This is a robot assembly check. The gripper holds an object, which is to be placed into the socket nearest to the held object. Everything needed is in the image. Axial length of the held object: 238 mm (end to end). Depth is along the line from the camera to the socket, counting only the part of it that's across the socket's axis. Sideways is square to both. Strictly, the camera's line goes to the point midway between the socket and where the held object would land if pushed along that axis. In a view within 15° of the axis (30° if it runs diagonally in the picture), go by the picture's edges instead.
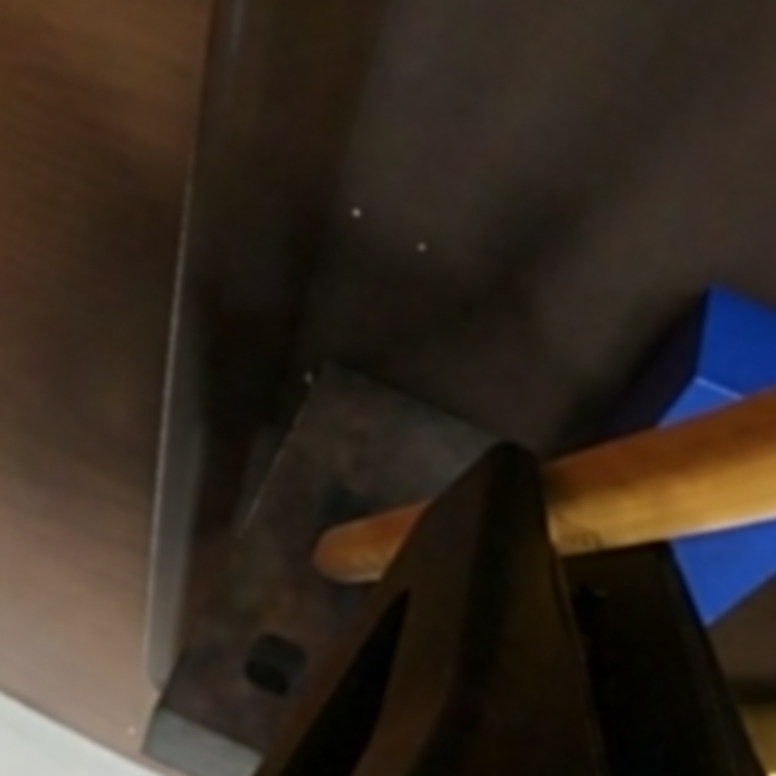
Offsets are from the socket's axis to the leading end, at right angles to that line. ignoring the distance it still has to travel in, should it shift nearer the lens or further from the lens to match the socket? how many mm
further from the lens, 7.5 mm

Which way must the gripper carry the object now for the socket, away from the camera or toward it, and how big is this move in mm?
Away from the camera, 7.5 mm.

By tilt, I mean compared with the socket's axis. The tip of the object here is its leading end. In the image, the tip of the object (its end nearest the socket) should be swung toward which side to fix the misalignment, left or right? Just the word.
right

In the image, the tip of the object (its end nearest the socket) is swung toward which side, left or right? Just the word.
left

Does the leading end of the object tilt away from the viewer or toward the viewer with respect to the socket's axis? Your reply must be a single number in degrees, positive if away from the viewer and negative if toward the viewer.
13
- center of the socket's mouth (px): x=342, y=512
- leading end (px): x=337, y=555
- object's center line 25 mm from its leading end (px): x=398, y=543
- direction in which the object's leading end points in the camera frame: [-0.29, 0.35, 0.89]
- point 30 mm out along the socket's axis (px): x=399, y=415
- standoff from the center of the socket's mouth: 2.2 mm
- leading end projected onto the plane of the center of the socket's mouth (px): x=333, y=561
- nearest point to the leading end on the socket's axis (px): x=346, y=506
